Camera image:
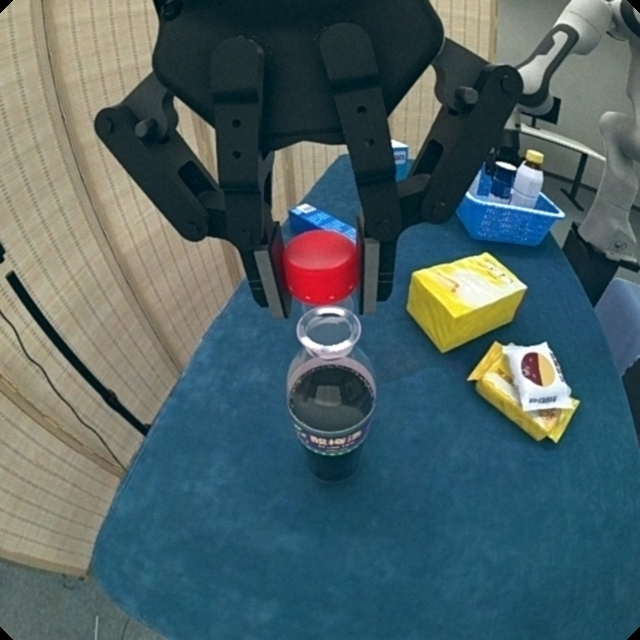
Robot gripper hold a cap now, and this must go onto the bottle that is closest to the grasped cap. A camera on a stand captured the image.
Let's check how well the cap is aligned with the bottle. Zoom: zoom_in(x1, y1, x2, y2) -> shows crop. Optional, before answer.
zoom_in(270, 220, 400, 350)
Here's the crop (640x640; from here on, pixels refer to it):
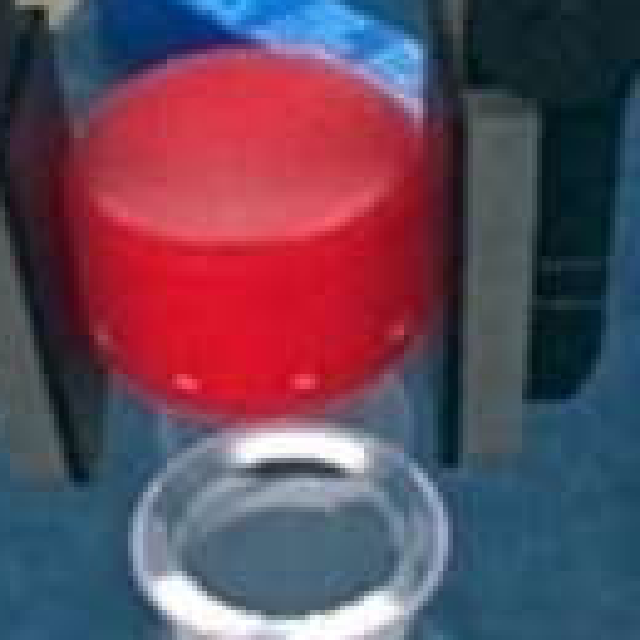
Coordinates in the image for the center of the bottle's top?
(284, 415)
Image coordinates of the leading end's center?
(257, 292)
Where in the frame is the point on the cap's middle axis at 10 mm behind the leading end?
(249, 205)
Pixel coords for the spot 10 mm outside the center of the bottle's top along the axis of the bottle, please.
(281, 335)
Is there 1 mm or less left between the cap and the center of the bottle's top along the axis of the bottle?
No
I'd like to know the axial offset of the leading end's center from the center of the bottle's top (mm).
16.4
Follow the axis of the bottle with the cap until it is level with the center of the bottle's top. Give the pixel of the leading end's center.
(265, 426)
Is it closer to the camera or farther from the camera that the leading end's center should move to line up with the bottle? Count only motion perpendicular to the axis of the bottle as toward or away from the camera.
Farther
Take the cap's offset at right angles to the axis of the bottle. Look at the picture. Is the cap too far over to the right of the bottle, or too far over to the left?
left
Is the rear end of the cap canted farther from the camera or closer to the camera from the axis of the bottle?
Closer
